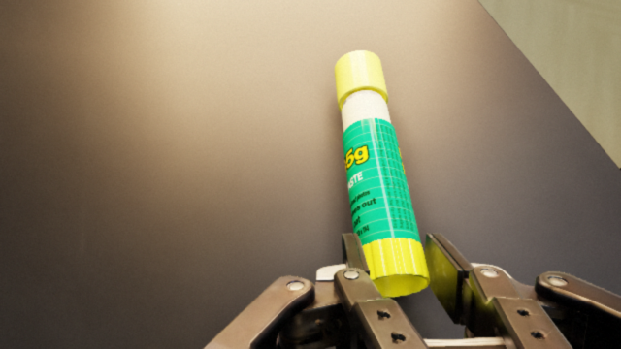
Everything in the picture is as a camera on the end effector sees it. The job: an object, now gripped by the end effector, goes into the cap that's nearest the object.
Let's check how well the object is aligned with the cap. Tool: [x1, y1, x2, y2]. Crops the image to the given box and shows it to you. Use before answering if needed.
[220, 0, 480, 260]
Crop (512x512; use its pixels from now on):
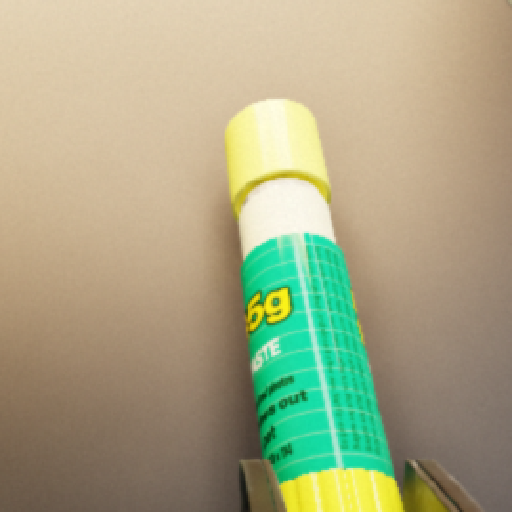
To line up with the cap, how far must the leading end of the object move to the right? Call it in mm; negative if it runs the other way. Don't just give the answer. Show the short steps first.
Leading end at [281, 207], cap at [281, 204]
Gap along the axis ≈ 1.5 mm
Pushed straight in, it lands at [280, 203]
Its miss has a component of 0.4 px to the left
Scale that way ≈ 3.33 px/mm
Offset = 0.4 / 3.33 = 0.1 mm
Final answer: +0.1
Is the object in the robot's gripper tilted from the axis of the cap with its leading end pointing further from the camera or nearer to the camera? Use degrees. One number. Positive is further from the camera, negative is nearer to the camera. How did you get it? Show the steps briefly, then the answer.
If it were straight, the object would be seen about 51° from end-on
It's seen about 46° from end-on
Its rear end leans 51 - 46 = 5° nearer to the camera, so its leading end points further from the camera
Final answer: +5
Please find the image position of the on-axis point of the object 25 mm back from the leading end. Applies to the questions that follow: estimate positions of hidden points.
[292, 269]
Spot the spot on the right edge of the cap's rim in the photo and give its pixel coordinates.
[327, 196]
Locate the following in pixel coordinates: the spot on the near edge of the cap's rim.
[276, 174]
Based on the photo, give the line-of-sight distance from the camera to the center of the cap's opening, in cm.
23.3 cm
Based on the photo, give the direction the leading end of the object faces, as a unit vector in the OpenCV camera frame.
[-0.04, -0.82, 0.57]
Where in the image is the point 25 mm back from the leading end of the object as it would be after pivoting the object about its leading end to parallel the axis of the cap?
[291, 275]
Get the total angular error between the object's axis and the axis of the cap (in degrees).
5
